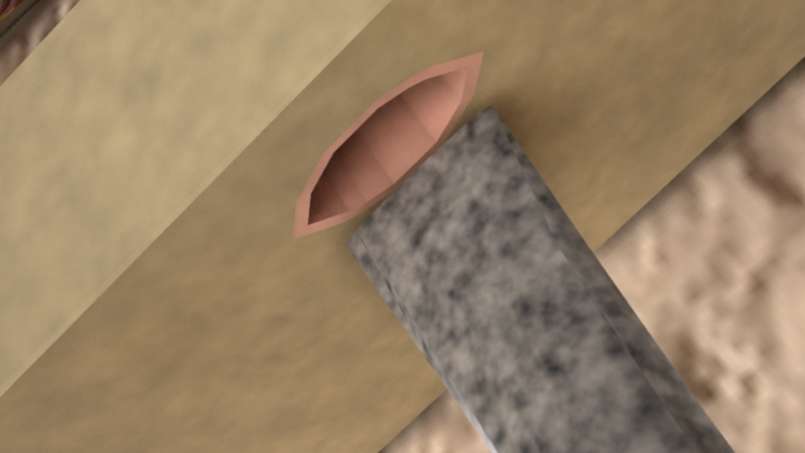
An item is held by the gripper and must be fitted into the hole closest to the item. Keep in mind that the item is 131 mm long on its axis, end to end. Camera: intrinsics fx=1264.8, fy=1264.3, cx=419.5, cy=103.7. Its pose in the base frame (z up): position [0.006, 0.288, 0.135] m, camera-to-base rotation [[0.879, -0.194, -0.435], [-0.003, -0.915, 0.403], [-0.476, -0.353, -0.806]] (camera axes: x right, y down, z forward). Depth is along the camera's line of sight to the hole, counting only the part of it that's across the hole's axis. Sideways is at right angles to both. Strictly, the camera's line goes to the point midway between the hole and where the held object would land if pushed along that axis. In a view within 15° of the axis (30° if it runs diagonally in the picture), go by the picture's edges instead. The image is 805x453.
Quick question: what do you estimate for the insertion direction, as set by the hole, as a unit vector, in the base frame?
[-0.56, 0.83, 0.00]
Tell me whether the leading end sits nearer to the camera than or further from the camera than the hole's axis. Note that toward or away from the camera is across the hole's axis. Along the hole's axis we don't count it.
Further
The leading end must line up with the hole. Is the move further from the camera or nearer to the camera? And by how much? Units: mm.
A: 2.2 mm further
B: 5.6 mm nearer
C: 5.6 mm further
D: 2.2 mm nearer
B
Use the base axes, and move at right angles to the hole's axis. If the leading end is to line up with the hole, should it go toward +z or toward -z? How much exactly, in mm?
+z, 5.7 mm
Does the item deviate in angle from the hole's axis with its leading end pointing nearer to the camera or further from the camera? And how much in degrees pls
Further, 2°
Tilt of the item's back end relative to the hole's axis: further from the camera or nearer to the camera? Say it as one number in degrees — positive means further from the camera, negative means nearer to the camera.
-2
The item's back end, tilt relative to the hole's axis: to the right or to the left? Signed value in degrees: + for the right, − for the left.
-1
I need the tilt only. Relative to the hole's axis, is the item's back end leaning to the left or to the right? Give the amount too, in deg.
Left, 1°
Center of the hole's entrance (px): (386, 147)
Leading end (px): (416, 175)
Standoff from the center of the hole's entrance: 1.8 mm
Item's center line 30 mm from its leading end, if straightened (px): (562, 374)
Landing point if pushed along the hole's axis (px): (409, 164)
